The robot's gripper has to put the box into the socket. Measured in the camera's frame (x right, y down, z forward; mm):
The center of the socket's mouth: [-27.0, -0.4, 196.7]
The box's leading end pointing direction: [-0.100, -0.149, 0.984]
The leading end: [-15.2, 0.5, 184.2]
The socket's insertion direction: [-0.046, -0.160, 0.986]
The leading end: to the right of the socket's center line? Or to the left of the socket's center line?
right
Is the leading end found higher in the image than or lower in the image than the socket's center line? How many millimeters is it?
1 mm higher
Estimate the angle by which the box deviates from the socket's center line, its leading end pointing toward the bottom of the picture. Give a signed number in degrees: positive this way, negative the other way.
1
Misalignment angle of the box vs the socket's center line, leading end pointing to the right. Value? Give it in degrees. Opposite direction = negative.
-3
